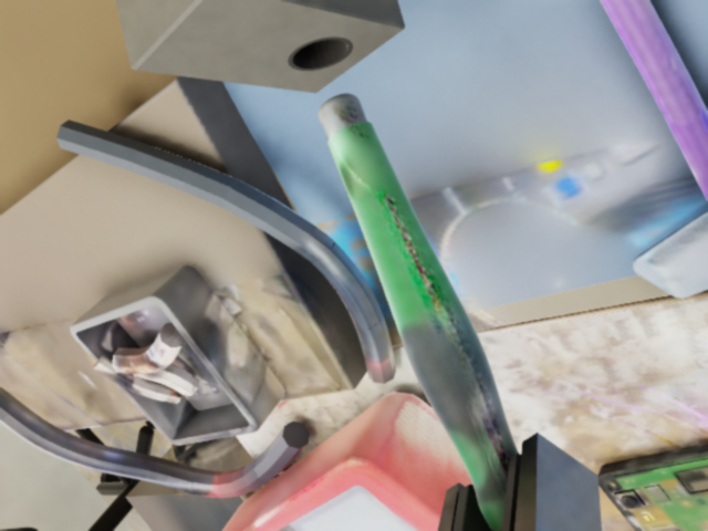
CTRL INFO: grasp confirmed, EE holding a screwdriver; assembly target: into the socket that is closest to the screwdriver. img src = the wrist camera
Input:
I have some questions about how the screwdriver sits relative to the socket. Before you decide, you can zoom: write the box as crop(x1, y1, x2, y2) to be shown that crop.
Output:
crop(220, 20, 500, 300)
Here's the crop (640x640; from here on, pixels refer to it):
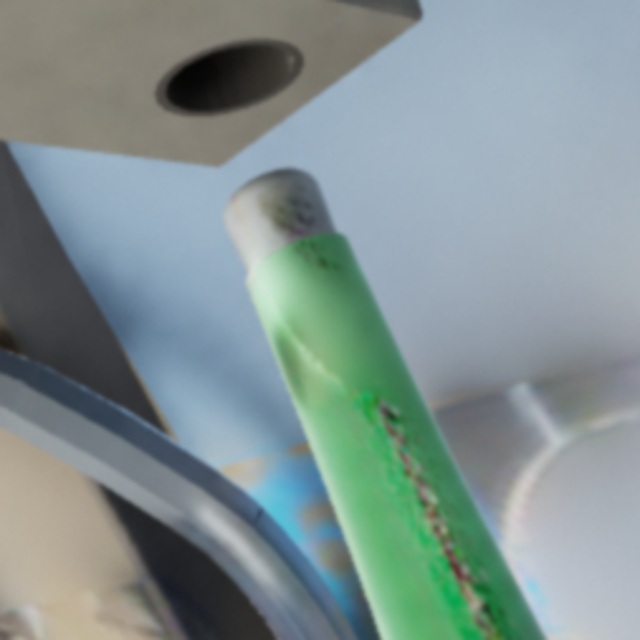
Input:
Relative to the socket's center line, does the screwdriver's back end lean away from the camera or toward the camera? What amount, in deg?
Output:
Toward, 1 deg
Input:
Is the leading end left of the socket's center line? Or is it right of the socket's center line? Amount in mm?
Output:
Right, 0.5 mm
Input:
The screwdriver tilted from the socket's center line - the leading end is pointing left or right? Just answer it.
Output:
Left
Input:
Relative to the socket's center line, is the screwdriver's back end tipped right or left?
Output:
Right
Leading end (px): (264, 188)
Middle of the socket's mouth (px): (229, 79)
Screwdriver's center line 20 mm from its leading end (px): (347, 375)
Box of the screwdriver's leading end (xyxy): [218, 160, 310, 214]
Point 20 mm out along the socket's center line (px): (282, 272)
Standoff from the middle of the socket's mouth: 11.4 mm
